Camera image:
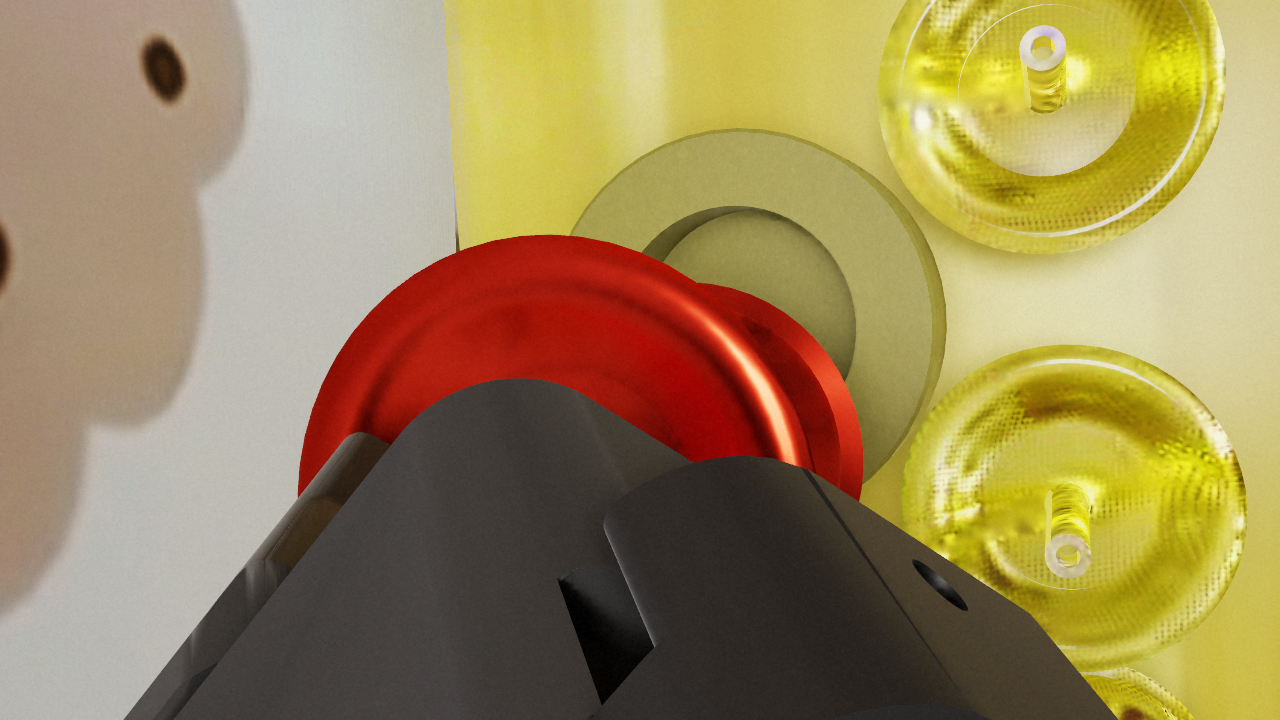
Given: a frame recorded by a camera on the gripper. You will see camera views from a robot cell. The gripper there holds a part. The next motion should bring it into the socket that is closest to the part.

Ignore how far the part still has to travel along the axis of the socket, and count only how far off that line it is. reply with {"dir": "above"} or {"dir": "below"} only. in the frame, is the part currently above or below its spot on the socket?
{"dir": "below"}
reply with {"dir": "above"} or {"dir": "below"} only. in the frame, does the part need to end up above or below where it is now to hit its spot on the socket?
{"dir": "above"}
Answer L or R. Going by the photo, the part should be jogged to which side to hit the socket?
L
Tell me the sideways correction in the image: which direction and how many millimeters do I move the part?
Left, 20 mm
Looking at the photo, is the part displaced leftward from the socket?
No
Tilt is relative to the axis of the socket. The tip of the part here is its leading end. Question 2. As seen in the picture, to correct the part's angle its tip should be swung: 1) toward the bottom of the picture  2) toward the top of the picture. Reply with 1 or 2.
2
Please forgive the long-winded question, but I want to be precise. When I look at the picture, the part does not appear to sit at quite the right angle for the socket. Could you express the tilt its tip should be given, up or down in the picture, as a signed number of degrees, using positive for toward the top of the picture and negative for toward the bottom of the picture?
+2°
